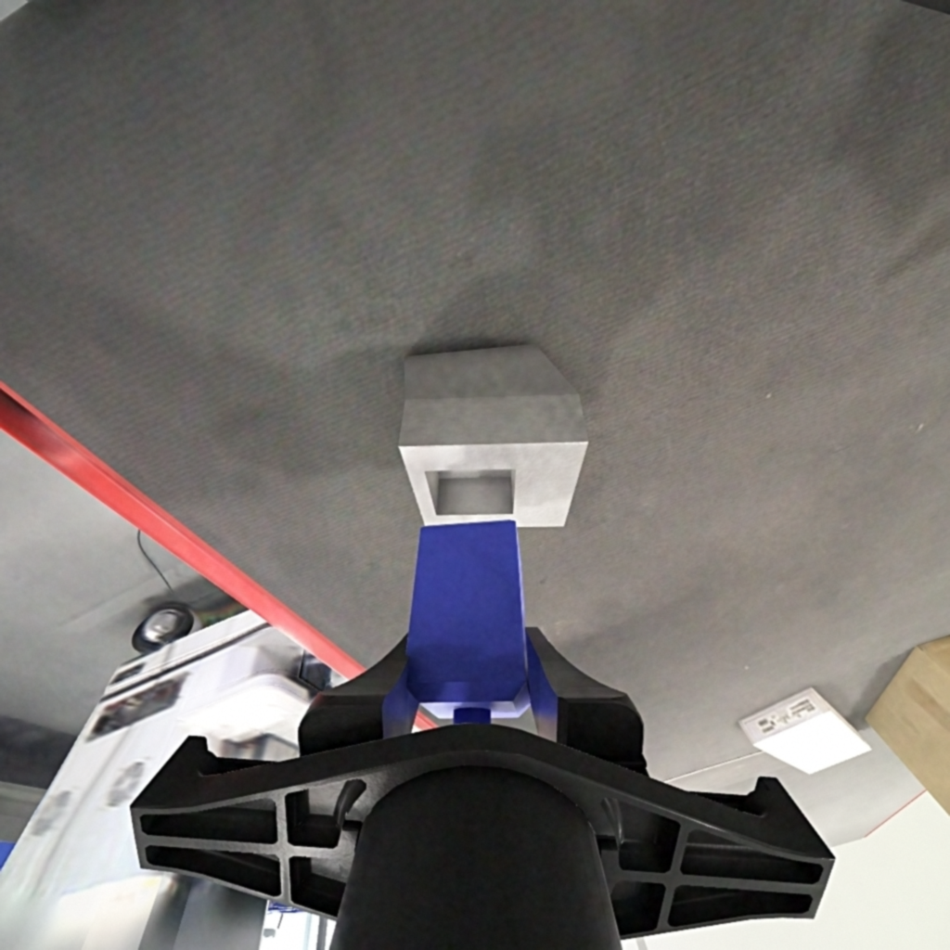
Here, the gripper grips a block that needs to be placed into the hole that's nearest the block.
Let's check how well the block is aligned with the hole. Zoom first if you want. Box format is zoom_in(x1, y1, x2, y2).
zoom_in(270, 350, 650, 730)
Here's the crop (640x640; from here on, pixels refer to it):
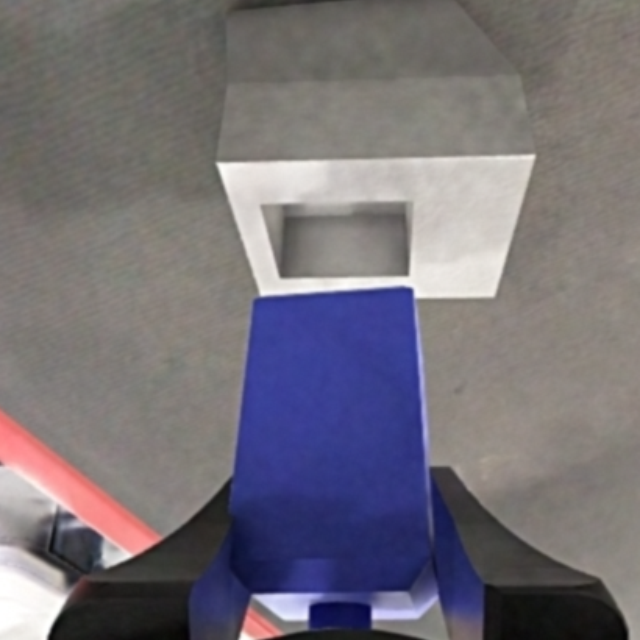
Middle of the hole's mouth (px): [340, 243]
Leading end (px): [343, 327]
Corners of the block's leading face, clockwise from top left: [254, 293], [411, 282], [421, 357], [288, 365]
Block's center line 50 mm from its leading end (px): [341, 497]
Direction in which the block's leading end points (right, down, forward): [0.01, -0.77, 0.64]
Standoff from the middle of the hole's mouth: 31.4 mm
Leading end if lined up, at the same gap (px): [339, 329]
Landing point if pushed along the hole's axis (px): [344, 240]
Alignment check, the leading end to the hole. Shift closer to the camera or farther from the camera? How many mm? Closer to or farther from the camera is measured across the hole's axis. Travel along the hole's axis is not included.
Farther, 1.5 mm
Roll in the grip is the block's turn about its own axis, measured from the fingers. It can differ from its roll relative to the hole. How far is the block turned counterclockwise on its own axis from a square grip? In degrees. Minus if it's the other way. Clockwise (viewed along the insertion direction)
7
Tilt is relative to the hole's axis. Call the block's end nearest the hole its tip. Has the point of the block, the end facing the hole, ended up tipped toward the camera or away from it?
Away from it
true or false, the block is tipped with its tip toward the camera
false
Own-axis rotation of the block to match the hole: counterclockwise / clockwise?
Clockwise
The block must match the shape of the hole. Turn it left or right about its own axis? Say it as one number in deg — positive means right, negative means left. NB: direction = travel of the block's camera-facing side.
6
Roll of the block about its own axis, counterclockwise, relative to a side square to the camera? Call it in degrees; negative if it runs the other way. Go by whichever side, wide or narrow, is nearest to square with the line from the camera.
9
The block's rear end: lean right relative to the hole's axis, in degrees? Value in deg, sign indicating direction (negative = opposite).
0
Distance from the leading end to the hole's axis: 2.1 mm
